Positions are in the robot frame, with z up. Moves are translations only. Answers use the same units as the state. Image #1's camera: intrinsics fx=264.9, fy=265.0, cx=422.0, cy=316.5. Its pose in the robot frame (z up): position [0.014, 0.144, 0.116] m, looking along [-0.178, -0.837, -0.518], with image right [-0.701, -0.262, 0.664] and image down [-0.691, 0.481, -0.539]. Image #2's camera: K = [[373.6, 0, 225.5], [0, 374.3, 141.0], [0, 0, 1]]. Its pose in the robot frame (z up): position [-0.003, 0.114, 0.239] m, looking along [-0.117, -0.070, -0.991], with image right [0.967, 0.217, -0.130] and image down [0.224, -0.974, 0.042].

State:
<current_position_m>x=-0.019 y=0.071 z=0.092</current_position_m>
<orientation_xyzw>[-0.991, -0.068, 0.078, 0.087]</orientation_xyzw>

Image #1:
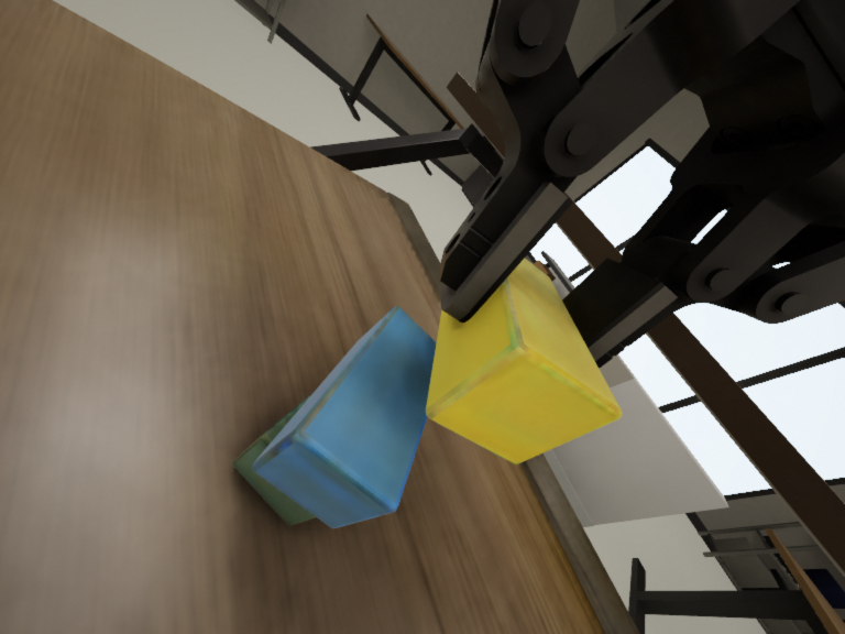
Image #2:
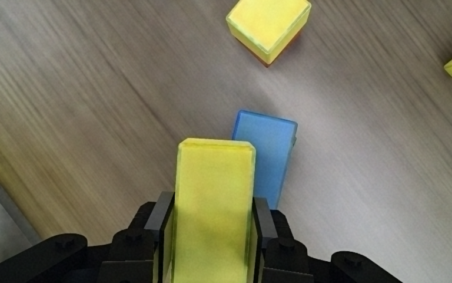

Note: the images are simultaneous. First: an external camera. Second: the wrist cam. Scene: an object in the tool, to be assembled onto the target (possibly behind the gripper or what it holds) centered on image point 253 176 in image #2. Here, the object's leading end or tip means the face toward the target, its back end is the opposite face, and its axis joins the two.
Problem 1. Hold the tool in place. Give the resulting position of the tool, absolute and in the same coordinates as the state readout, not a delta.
x=-0.019 y=0.071 z=0.092
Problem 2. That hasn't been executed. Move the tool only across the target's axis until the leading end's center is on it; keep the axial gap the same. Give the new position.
x=-0.005 y=0.087 z=0.092
